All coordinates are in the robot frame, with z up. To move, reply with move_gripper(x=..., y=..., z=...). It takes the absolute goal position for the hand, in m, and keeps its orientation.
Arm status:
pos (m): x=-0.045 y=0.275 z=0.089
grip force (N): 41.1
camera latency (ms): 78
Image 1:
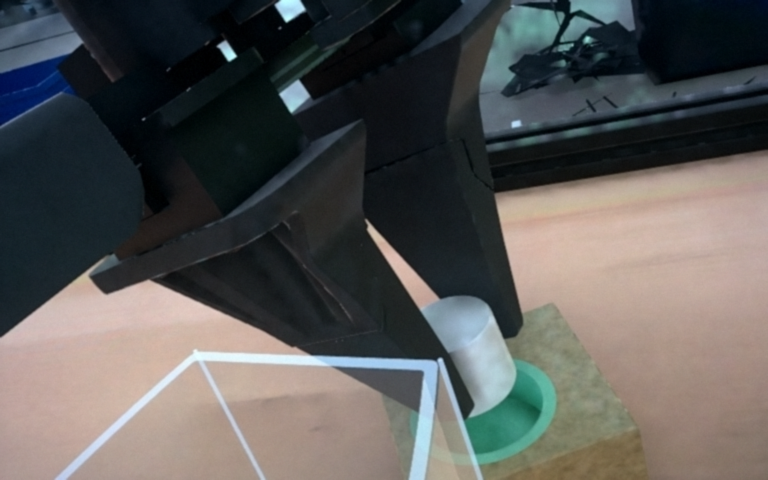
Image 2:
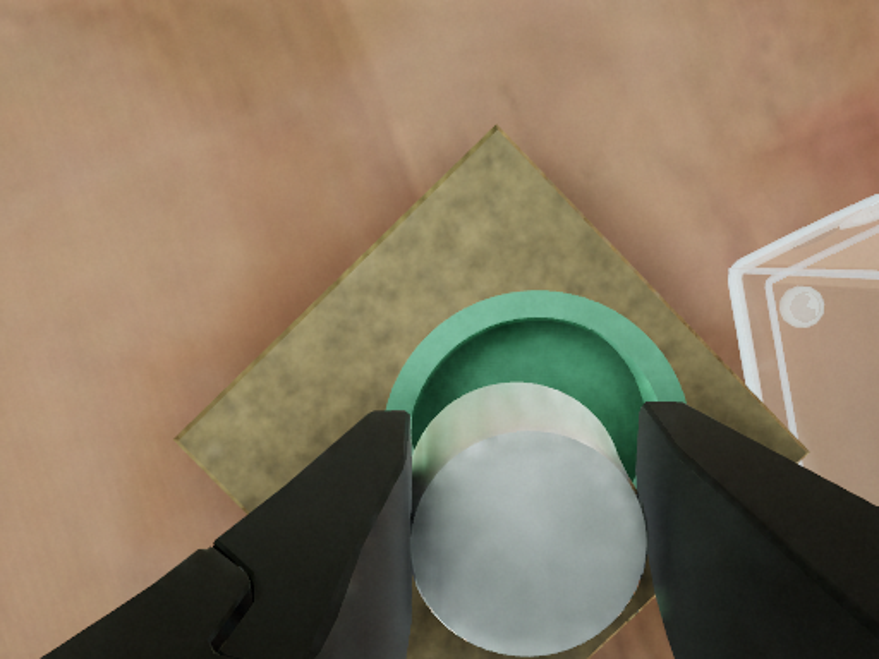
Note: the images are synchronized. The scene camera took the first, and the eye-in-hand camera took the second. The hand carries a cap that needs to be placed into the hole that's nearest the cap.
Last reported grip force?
41.1 N

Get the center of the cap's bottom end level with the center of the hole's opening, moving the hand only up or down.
move_gripper(x=-0.045, y=0.275, z=0.085)

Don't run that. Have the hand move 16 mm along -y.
move_gripper(x=-0.045, y=0.259, z=0.089)
